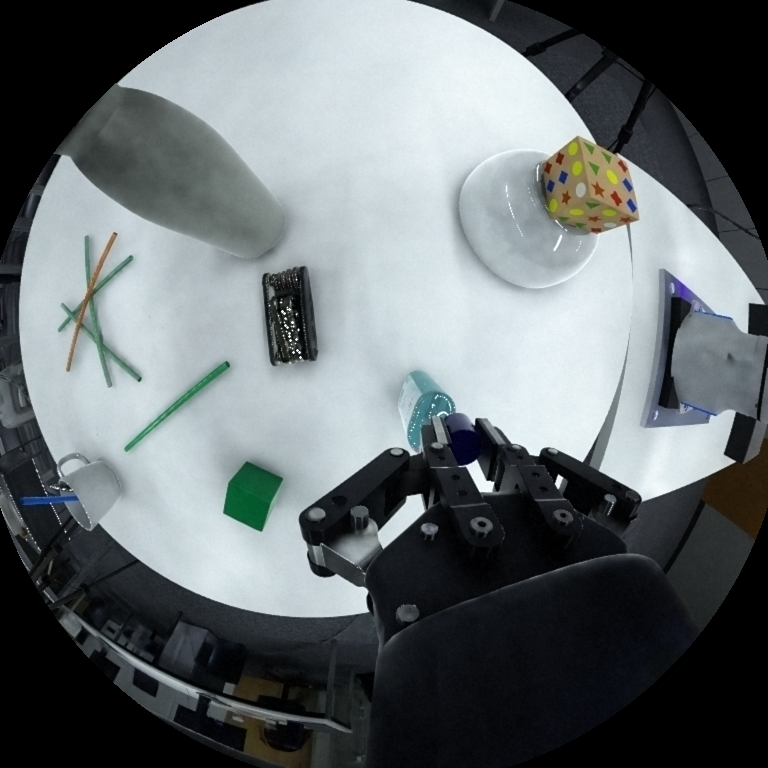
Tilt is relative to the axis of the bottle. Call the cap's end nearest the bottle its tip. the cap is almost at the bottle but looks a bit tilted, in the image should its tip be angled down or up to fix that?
its tip should be angled down.

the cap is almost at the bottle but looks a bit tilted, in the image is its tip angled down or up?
its tip is angled up.

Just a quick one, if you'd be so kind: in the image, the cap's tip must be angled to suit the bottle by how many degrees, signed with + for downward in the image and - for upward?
+3°

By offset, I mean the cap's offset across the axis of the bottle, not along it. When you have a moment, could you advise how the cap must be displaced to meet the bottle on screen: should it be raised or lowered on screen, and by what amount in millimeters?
Lowered, 6.2 mm

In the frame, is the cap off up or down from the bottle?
up

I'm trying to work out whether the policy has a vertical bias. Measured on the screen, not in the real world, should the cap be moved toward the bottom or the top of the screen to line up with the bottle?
Bottom

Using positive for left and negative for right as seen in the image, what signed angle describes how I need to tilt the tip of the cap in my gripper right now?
7°

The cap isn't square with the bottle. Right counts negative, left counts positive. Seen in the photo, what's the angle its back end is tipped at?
7°

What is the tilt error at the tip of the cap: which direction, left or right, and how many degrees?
Right, 7°

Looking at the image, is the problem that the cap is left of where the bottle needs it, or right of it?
It's right of it.

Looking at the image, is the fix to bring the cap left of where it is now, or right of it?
The fix is to bring it left.
